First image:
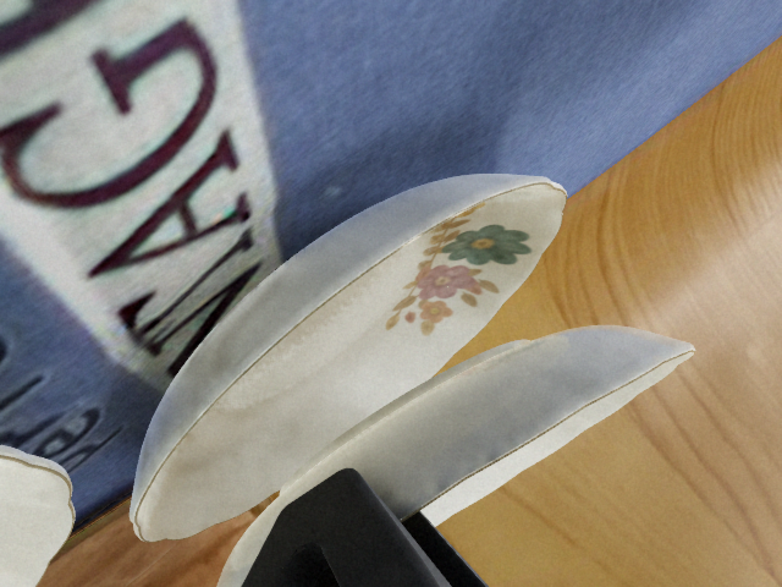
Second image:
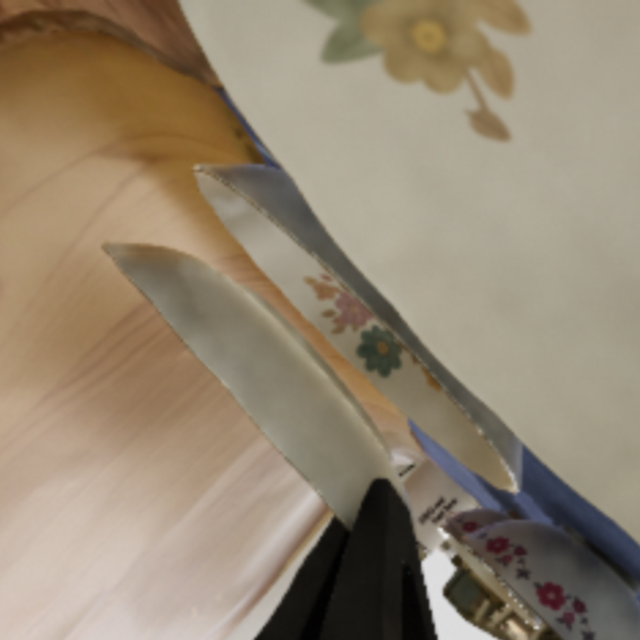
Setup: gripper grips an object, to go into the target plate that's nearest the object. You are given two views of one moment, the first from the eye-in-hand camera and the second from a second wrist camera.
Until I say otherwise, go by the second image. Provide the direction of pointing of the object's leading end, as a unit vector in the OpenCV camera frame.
[0.75, -0.65, 0.14]
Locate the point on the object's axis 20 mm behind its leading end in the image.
(257, 424)
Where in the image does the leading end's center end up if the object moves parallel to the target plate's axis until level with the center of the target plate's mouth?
(350, 339)
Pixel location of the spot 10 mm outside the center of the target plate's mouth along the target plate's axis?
(325, 366)
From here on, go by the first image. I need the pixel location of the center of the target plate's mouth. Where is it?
(367, 371)
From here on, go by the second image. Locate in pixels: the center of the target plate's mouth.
(351, 340)
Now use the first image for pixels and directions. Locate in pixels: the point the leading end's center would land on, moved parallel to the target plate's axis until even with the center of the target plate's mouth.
(368, 371)
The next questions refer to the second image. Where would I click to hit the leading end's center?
(313, 375)
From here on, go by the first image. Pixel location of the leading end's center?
(408, 421)
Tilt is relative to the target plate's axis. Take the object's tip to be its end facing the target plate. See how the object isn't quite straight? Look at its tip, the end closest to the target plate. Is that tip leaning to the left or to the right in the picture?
Right
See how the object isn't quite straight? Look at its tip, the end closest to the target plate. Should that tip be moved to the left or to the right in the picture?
Left
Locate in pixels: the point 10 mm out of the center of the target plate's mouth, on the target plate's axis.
(396, 406)
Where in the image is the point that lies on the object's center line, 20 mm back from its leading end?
(458, 504)
